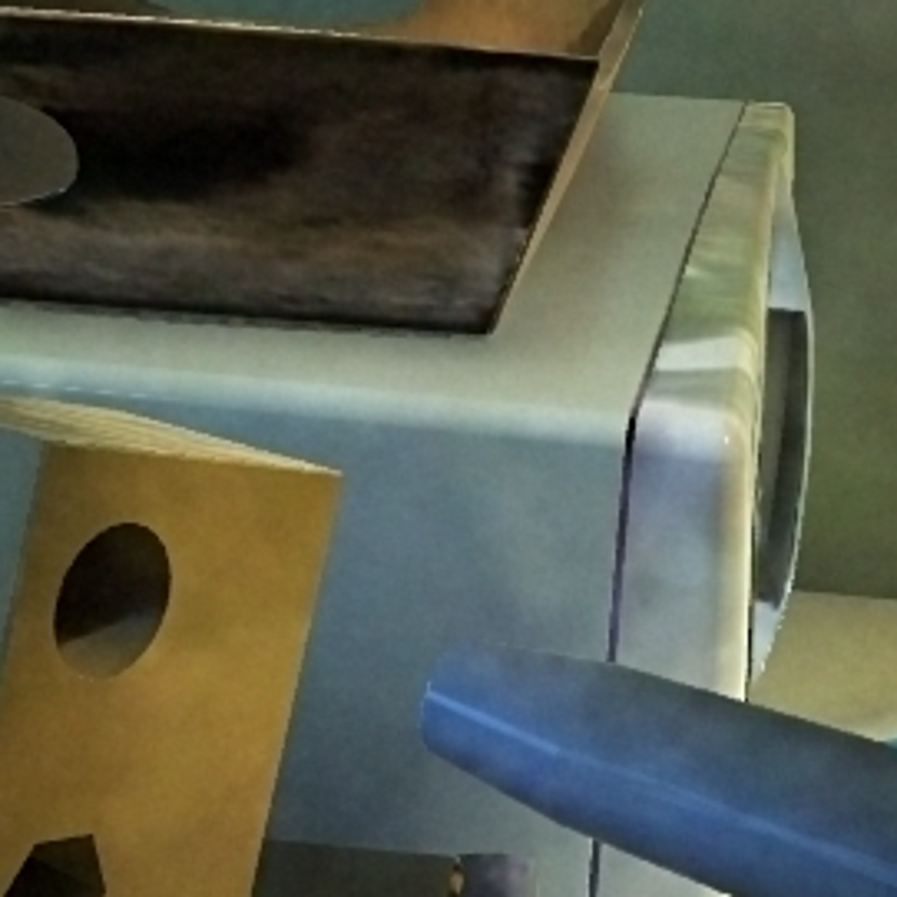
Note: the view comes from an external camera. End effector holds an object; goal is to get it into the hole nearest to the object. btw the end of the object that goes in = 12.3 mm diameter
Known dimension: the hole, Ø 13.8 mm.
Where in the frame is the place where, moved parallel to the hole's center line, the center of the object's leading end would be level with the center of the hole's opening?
(127, 583)
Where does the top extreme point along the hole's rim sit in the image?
(143, 525)
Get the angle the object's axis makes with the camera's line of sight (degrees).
65
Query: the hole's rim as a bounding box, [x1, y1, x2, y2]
[54, 523, 170, 680]
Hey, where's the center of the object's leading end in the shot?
(450, 695)
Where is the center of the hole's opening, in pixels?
(114, 601)
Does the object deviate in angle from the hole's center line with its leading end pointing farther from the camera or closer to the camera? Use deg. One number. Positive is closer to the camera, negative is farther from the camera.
4
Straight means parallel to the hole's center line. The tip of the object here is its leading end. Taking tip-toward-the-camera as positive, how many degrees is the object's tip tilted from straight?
4 degrees
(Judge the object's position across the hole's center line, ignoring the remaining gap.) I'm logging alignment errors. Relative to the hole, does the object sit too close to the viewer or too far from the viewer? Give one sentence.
It sits too far from the viewer.
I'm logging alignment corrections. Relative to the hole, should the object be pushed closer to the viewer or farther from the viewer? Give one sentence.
It should be pushed closer to the viewer.
